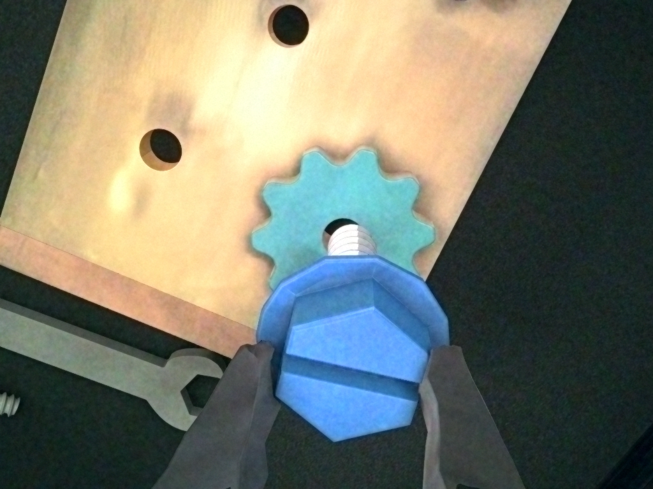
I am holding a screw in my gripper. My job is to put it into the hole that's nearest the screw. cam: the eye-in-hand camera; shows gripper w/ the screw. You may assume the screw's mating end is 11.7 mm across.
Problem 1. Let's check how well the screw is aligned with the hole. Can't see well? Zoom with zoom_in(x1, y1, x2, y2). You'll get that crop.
zoom_in(250, 110, 470, 330)
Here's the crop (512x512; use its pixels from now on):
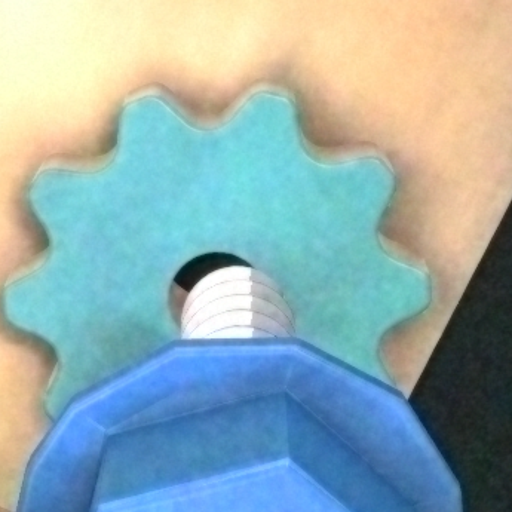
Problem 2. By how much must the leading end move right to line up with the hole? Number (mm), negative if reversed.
-2.0
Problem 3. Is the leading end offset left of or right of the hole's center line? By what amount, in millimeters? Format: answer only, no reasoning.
Right, 2.0 mm
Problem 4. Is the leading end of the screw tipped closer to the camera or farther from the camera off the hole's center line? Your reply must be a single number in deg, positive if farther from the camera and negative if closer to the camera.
-4
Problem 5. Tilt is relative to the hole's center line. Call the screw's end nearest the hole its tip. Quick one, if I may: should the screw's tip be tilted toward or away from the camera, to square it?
Away
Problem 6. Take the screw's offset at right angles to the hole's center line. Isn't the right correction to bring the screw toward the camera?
No
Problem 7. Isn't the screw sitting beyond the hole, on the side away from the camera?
No
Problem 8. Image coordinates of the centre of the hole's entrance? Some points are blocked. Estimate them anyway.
(217, 299)
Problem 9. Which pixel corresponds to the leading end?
(235, 310)
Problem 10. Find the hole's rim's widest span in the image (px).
96 px
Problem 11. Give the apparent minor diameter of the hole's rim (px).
91 px
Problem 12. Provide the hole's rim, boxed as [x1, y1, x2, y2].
[169, 253, 265, 344]
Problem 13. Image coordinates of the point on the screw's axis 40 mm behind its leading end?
(235, 495)
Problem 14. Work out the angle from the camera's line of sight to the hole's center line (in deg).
18 degrees
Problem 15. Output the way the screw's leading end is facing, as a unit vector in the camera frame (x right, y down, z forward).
[0.03, -0.38, 0.92]
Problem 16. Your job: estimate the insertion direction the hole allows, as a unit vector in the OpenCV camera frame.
[0.03, -0.31, 0.95]
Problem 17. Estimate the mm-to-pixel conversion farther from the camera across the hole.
7.7
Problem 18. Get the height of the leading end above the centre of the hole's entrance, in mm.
32.9 mm
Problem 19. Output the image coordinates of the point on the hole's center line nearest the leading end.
(214, 393)
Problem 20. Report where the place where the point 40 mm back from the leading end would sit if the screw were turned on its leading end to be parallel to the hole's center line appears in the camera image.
(235, 462)
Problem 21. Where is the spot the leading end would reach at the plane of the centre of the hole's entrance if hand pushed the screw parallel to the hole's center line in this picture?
(235, 228)
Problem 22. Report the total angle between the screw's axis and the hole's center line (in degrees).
4 degrees
